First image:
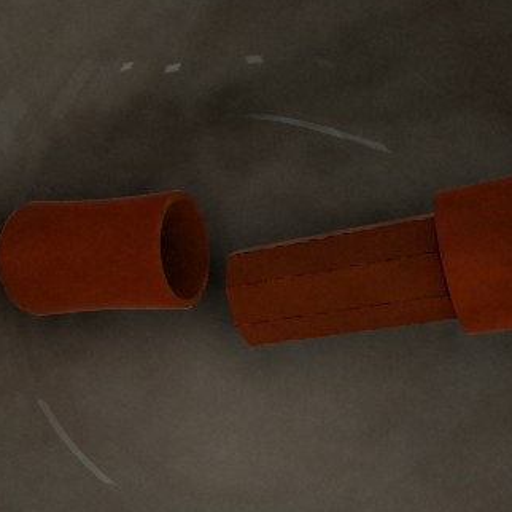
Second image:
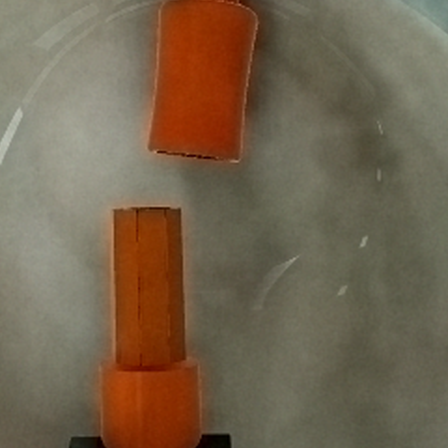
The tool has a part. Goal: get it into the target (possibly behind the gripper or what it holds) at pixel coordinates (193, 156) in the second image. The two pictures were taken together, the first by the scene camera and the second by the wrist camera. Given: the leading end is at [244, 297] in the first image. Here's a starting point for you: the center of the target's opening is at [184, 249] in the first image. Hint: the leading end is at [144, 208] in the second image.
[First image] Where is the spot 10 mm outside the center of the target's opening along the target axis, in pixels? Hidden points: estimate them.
[248, 245]

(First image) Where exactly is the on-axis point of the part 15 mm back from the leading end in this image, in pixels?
[354, 278]

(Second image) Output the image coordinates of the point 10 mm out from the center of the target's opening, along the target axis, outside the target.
[187, 210]

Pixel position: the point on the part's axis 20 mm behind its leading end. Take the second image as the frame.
[148, 321]

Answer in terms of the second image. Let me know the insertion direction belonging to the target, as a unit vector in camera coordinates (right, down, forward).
[0.12, -0.97, 0.19]

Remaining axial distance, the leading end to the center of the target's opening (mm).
10.5 mm

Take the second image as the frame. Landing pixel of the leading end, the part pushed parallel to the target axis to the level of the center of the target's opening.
[151, 150]

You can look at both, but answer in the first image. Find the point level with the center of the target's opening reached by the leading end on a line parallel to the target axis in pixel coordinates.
[176, 298]

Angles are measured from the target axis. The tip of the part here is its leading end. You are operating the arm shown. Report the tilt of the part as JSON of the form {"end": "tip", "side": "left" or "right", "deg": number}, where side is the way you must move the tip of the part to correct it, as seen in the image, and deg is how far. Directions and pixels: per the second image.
{"end": "tip", "side": "right", "deg": 8}

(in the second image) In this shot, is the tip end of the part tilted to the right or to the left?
It's tilted to the left.

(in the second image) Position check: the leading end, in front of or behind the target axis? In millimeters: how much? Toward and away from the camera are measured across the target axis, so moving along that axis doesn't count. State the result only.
in front, 0.4 mm

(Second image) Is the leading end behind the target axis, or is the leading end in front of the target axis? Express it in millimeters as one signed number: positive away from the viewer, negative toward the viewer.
-0.4

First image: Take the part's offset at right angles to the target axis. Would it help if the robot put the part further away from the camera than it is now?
Yes

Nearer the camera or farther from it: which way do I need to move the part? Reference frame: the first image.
Farther from it.
